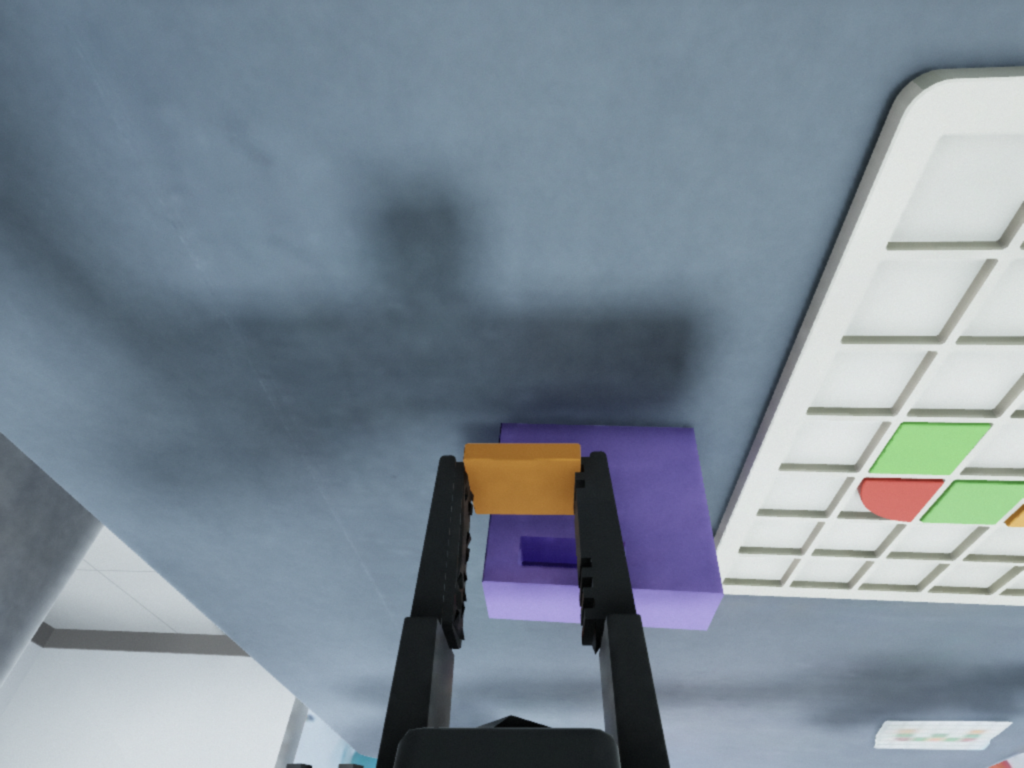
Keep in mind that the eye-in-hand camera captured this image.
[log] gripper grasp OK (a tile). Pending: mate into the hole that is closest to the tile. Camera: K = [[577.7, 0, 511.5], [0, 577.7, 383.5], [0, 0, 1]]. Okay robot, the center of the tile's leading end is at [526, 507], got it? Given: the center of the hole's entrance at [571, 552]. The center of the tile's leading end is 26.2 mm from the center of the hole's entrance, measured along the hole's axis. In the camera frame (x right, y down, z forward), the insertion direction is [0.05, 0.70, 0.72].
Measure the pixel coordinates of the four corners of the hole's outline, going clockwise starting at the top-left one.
[519, 536], [625, 540], [627, 570], [517, 565]
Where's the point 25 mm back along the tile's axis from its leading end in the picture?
[522, 454]
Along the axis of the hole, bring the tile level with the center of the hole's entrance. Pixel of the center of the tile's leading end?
[529, 556]
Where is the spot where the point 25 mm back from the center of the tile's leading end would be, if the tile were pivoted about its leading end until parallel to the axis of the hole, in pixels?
[522, 447]
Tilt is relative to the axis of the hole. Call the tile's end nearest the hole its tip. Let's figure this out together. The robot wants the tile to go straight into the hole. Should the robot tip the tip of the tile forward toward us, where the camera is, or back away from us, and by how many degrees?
Forward toward us, 4 degrees.
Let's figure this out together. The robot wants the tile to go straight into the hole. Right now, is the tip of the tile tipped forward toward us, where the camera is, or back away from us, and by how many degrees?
Back away from us, 4 degrees.
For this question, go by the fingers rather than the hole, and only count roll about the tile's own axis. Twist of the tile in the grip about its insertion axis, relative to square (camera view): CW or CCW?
CW
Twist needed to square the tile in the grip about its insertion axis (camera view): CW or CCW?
CCW
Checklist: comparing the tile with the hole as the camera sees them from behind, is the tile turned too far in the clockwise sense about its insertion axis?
No
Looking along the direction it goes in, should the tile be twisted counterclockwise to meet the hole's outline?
No.
